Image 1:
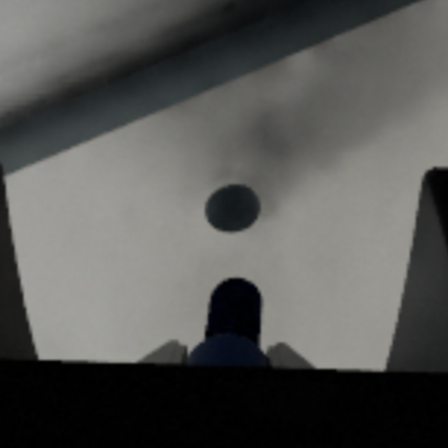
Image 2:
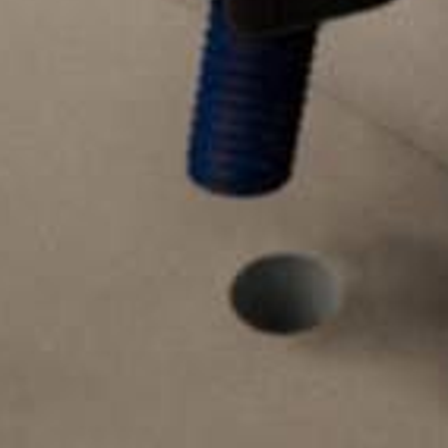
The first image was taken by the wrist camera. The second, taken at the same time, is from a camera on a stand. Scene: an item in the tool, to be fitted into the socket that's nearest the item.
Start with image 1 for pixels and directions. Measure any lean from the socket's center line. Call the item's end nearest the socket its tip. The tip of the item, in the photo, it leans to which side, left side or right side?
right

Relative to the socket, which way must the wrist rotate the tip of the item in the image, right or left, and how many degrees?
Left, 8 degrees

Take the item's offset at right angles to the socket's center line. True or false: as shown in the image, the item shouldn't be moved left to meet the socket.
True

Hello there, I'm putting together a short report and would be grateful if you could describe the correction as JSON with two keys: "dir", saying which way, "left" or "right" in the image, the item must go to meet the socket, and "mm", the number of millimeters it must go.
{"dir": "right", "mm": 1.2}

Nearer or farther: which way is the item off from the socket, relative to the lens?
Farther

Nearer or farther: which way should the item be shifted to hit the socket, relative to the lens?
Nearer

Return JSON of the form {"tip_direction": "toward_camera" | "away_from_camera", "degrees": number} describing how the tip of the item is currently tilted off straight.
{"tip_direction": "away_from_camera", "degrees": 11}

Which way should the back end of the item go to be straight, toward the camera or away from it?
Away from the camera, by 11°.

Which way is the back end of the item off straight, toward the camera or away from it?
Toward the camera, by 11°.
